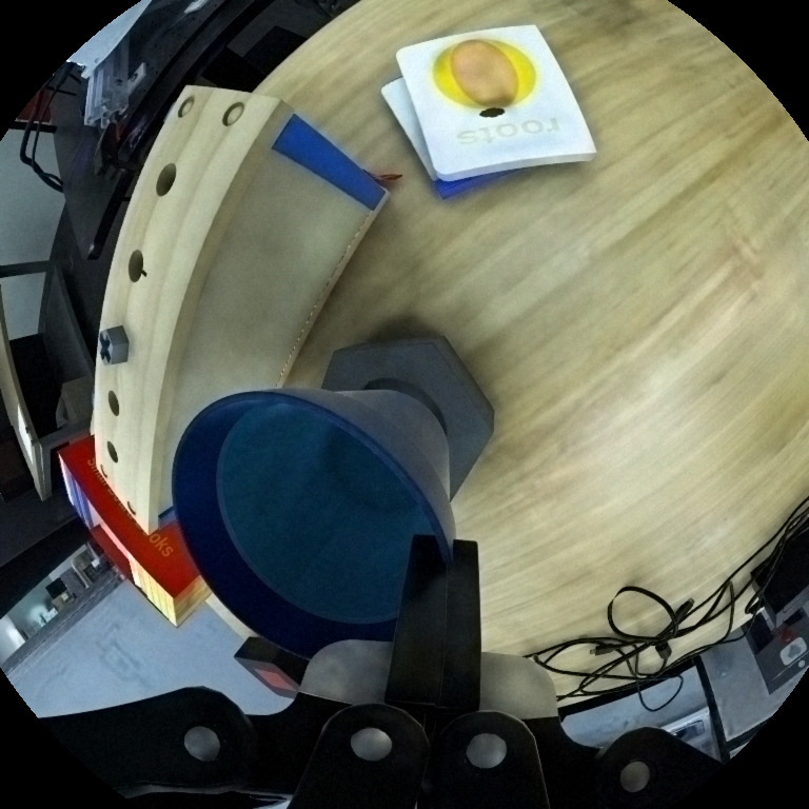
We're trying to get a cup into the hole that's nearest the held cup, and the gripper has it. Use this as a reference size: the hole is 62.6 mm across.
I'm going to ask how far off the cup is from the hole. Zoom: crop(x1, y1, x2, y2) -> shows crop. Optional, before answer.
crop(210, 290, 590, 670)
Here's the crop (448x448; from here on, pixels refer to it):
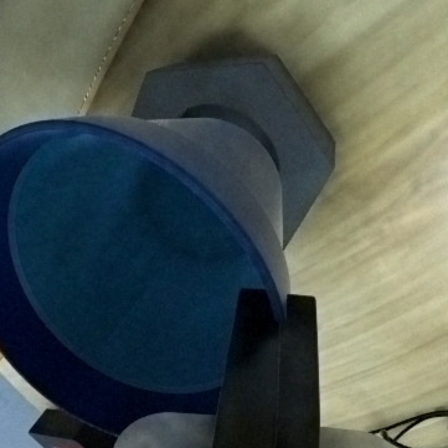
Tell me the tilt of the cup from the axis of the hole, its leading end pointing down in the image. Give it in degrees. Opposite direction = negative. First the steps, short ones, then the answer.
Leading end at (207, 191)
50 mm back along its center line: (152, 250)
If it were straight, that would be at (148, 268)
The difference has a component of 18.6 px up in the image
At about 3.12 px/mm, that's 18.6 / 3.12 = 6.0 mm
Its back end leans asin(6.0 / 50) = 7° that way, so its leading end points down in the image
So: 7
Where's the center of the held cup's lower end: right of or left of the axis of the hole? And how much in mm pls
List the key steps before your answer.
Leading end at (207, 191), hole at (214, 169)
Gap along the axis ≈ 38.5 mm
Pushed straight in, it lands at (234, 157)
Its miss has a component of 20.2 px right
Scale that way ≈ 2.08 px/mm
Offset = 20.2 / 2.08 = 9.7 mm
So: 9.7 mm right
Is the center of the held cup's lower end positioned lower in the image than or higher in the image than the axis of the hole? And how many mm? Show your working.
Leading end at (207, 191), hole at (214, 169)
Gap along the axis ≈ 38.5 mm
Pushed straight in, it lands at (234, 157)
Its miss has a component of 14.3 px up in the image
Scale that way ≈ 2.01 px/mm
Offset = 14.3 / 2.01 = 7.1 mm
So: 7.1 mm higher
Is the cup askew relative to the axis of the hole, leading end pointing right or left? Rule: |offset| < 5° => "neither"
neither
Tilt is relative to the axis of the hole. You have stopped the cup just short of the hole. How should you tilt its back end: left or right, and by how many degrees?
Left, 2°
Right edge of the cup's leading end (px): (282, 199)
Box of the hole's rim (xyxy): [154, 104, 279, 227]
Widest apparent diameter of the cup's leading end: 148 px
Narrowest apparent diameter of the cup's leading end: 134 px
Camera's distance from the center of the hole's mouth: 18.5 cm
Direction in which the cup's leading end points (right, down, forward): [0.23, -0.17, 0.96]
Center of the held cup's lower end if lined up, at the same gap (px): (184, 205)
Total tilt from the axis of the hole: 7°
